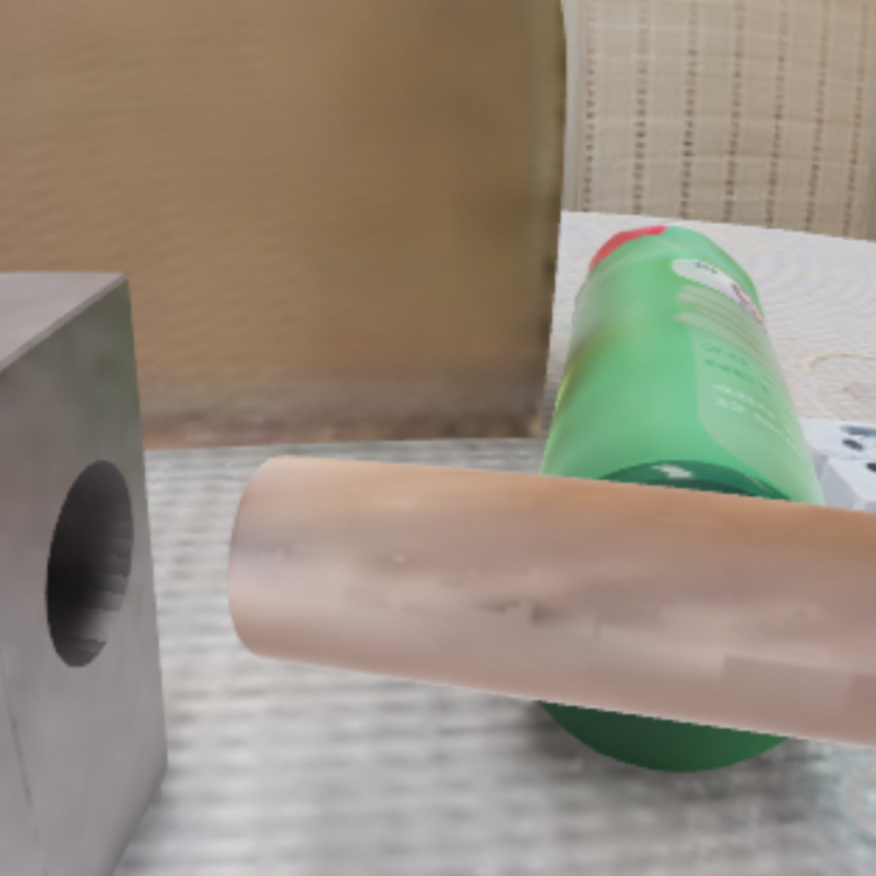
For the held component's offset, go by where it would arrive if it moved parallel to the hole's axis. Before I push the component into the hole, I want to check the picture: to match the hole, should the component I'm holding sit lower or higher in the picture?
lower
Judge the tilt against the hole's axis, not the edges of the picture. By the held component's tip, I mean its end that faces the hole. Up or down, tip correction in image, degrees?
Up 2°
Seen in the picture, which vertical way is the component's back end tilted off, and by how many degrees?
Up, 2°
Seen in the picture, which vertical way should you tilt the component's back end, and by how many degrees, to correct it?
Down, 2°
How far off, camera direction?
8 mm too far from the camera.
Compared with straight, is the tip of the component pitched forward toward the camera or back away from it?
The tip is pitched back away from the camera.
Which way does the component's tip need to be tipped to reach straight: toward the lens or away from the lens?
Toward the lens, by 9°.
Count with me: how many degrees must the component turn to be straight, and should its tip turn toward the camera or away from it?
9 degrees, toward the camera.
